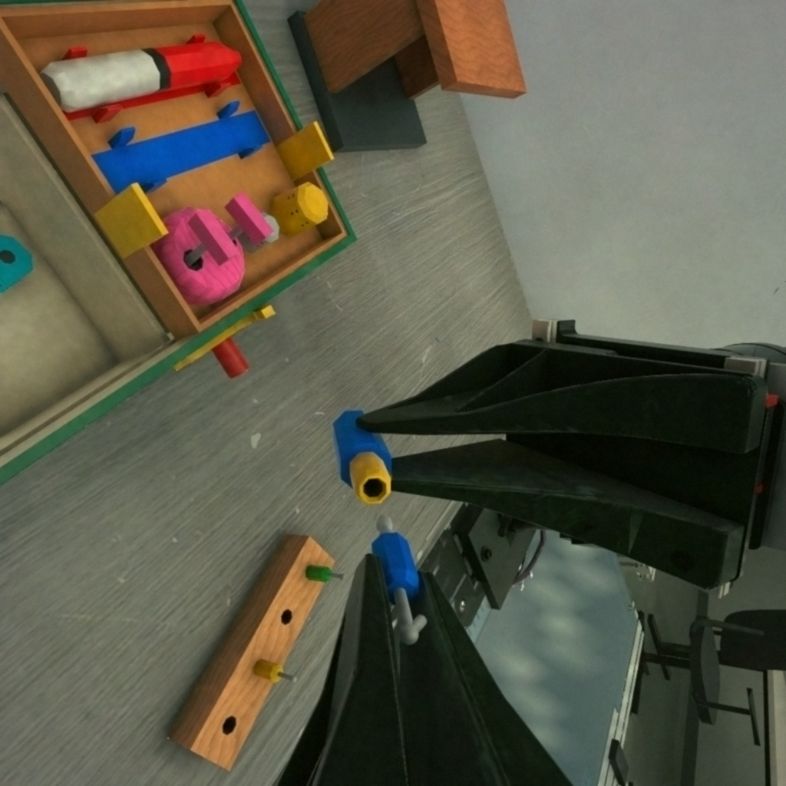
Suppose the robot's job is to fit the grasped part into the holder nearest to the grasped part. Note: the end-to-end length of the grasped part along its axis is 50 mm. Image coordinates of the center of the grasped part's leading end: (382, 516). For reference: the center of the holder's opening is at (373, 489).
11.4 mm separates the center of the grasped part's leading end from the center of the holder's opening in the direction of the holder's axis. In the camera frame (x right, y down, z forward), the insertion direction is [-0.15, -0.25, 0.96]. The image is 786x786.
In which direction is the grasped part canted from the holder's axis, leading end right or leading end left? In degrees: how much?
Right, 1°
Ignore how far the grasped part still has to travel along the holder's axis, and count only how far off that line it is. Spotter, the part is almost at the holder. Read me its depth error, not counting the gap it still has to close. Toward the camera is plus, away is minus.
-3 mm
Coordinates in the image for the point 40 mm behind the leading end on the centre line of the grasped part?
(402, 607)
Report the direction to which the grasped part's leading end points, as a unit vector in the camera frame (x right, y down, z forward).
[-0.13, -0.24, 0.96]
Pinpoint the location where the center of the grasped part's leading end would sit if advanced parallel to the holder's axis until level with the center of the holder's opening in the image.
(377, 498)
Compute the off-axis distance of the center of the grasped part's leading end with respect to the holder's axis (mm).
3 mm
